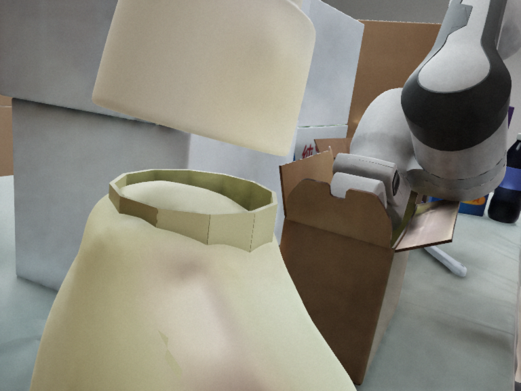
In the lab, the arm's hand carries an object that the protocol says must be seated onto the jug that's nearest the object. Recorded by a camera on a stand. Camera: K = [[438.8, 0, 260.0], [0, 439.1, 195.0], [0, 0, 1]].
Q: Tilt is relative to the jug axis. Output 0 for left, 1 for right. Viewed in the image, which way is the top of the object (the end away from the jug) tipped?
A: 1
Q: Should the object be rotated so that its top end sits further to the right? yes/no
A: no
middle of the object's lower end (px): (192, 131)
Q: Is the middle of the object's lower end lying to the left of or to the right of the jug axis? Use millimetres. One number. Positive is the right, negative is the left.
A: -2.8
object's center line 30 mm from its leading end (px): (219, 29)
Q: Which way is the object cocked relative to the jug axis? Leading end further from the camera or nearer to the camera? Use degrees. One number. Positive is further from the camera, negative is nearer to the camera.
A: -6
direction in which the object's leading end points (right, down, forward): [-0.27, 0.96, 0.12]
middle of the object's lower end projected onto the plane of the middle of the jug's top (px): (187, 188)
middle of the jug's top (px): (197, 187)
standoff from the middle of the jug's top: 17.6 mm
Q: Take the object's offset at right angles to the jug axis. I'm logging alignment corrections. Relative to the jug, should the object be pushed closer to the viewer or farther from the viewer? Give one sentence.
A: It should be pushed farther from the viewer.
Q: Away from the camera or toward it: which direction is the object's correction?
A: Away from the camera.
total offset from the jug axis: 3.4 mm
